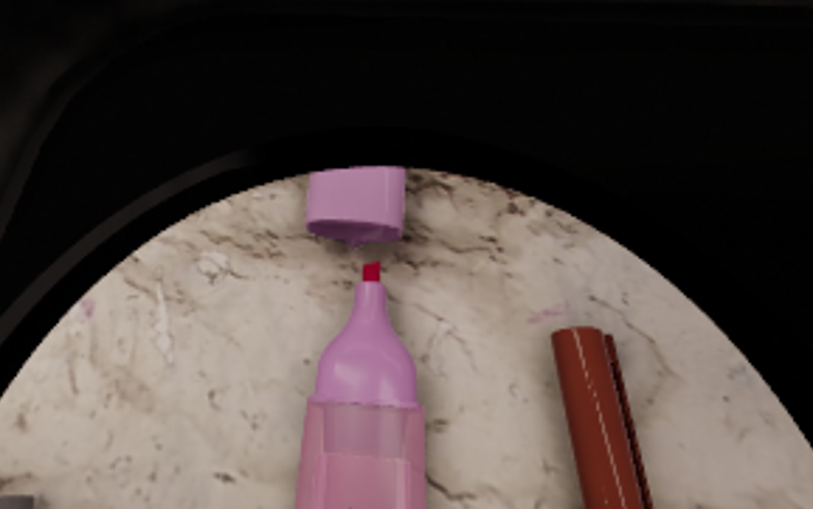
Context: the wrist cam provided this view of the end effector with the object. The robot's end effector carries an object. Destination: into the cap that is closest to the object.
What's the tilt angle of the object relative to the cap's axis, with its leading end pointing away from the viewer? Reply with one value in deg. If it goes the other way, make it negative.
1

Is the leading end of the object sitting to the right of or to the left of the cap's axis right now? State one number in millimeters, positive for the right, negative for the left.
5.0

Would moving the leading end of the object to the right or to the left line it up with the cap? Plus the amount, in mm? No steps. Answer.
Left, 5.0 mm

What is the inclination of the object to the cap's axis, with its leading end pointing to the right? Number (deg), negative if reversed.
-1
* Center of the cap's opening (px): (353, 231)
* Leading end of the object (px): (372, 261)
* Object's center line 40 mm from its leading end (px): (362, 455)
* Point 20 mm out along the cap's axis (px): (346, 317)

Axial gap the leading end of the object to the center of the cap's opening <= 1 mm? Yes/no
No
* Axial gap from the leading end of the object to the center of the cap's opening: 6.3 mm
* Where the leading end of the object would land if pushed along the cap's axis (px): (373, 235)
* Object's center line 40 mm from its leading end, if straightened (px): (359, 455)
